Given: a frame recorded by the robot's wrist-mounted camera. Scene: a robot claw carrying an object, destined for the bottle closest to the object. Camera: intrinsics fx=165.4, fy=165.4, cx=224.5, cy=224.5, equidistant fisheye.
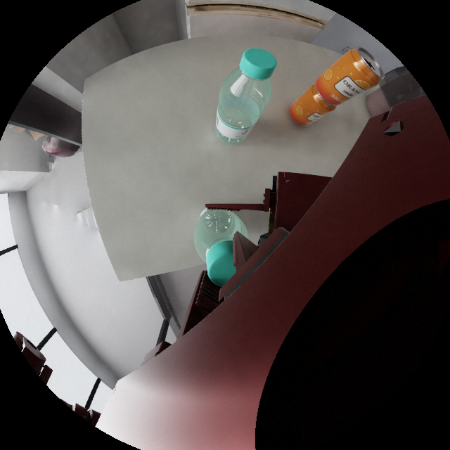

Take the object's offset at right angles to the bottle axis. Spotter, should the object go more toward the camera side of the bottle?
No
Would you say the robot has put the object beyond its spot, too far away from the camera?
No
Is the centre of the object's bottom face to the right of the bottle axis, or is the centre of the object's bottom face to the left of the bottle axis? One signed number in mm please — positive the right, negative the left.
+1
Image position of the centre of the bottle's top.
[225, 255]
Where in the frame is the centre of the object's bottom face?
[227, 258]
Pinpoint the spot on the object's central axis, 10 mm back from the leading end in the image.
[229, 266]
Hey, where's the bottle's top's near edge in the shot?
[220, 237]
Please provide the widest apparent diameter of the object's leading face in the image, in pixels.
42
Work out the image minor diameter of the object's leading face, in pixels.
35
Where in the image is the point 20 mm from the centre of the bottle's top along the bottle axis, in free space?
[228, 265]
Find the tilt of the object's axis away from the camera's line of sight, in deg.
34
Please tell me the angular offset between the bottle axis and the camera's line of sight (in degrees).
22
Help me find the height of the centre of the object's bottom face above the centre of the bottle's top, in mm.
12
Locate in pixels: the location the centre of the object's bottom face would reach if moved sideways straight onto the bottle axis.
[226, 261]
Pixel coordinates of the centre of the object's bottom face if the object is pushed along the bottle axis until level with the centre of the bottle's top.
[225, 253]
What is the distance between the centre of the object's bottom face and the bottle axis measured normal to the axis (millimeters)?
2
